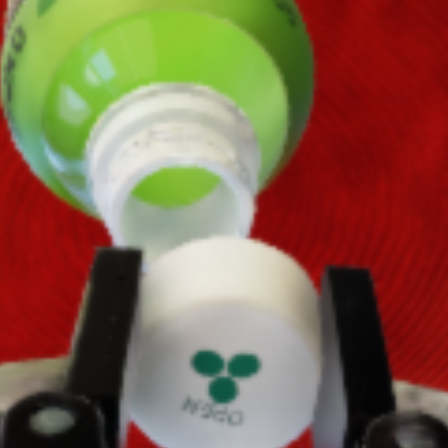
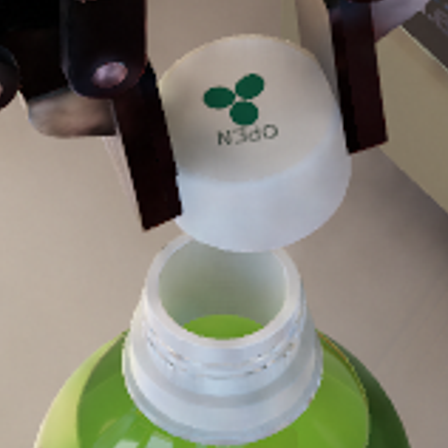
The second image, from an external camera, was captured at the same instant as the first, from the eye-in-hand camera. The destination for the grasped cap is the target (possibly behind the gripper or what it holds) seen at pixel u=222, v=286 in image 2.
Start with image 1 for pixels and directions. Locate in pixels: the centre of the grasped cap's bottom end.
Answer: (225, 317)
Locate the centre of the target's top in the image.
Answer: (181, 218)
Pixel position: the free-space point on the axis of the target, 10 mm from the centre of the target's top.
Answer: (186, 248)
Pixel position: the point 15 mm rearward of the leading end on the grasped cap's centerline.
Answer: (224, 375)
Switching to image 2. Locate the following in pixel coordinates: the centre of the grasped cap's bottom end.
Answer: (255, 176)
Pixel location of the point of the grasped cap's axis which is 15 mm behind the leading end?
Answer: (244, 118)
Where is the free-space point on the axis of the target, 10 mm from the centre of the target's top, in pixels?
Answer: (223, 248)
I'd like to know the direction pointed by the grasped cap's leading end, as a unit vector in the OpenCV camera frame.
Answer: [0.14, 0.52, 0.84]
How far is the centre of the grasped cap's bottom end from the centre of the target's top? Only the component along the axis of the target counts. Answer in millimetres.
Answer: 28.1 mm
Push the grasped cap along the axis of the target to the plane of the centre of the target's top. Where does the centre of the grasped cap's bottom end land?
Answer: (253, 284)
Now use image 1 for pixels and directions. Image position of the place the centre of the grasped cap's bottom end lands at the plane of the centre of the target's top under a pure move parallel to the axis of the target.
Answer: (208, 225)
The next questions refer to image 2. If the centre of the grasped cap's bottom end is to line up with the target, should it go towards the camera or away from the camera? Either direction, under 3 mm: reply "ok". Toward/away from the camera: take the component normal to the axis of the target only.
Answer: ok
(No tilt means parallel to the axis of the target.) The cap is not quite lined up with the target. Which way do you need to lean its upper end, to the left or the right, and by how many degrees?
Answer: To the right, 7°
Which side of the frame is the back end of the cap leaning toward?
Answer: Left
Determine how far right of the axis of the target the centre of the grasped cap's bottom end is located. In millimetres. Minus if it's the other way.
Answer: 4.9
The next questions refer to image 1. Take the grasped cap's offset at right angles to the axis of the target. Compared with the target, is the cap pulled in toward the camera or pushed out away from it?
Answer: Pushed out
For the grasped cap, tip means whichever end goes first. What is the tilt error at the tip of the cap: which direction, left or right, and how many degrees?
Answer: Right, 7°
